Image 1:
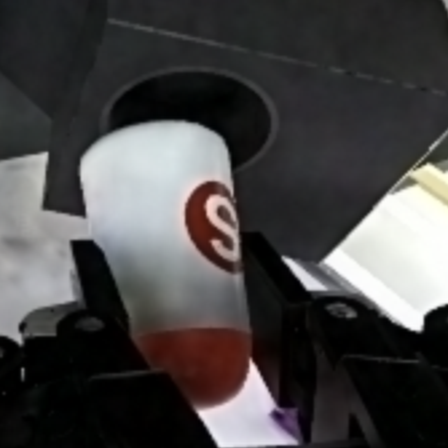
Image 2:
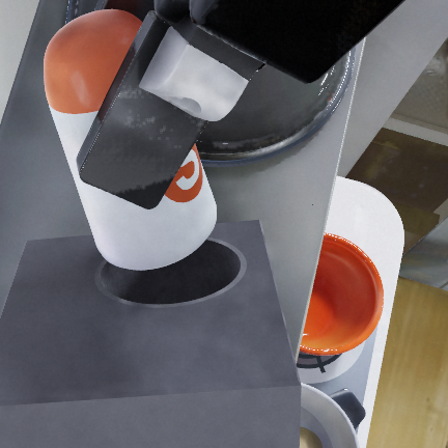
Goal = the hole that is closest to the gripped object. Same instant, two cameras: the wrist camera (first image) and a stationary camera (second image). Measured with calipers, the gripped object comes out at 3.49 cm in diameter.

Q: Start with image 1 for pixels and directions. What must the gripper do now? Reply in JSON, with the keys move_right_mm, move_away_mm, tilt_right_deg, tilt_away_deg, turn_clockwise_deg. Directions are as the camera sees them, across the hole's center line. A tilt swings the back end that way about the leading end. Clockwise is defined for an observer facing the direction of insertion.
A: {"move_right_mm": 8.5, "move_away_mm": 0.2, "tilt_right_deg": -8, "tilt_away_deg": -14, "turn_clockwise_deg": 0}
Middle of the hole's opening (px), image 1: x=187, y=129
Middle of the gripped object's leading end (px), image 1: x=151, y=150
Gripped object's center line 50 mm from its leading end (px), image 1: x=182, y=362
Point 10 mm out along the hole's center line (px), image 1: x=187, y=161
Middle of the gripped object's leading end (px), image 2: x=158, y=233
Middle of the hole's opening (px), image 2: x=169, y=268
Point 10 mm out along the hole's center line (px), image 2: x=166, y=235
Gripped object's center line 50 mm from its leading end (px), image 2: x=100, y=64
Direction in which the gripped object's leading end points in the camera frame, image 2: [0.29, 0.63, 0.72]
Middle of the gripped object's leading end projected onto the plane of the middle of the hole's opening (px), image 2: x=160, y=256
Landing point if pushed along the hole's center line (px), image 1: x=151, y=129
